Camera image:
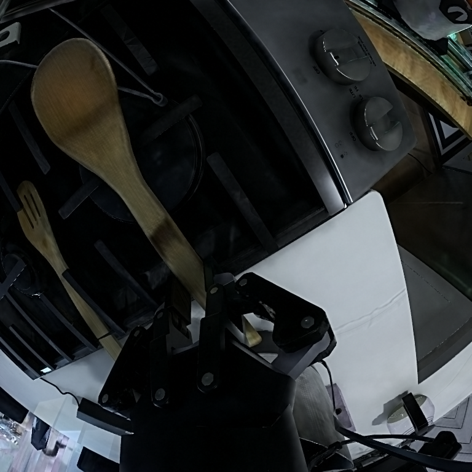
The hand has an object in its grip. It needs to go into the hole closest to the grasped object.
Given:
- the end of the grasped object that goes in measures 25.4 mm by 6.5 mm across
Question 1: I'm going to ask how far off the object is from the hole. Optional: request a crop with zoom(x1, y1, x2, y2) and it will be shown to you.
zoom(230, 310, 370, 450)
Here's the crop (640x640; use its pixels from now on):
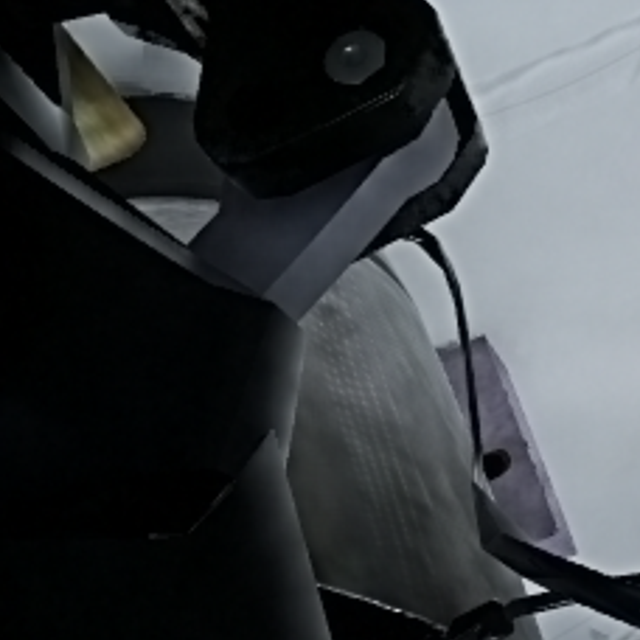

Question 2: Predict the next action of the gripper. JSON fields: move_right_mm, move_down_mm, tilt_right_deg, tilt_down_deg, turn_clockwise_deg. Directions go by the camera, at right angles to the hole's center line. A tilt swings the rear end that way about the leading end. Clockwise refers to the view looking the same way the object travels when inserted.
{"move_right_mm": 19.4, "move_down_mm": 11.5, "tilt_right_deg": -4, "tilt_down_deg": -4, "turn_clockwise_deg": 1}

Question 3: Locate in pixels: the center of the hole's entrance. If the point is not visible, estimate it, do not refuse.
(463, 477)

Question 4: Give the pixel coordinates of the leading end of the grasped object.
(96, 158)

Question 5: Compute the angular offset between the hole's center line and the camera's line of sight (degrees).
24°

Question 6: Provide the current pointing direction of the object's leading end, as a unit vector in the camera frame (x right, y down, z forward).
[0.47, 0.78, 0.42]

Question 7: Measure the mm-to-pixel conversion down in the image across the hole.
2.6

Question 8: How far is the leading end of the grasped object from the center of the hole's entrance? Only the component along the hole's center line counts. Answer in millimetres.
Hard to tell from this far: about 190 to 232 mm. A closer look would help.

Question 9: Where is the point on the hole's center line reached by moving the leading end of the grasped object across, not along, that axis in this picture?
(183, 164)

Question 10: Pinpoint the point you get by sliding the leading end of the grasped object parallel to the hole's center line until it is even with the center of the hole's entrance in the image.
(402, 469)

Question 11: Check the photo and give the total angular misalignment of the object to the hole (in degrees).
6°
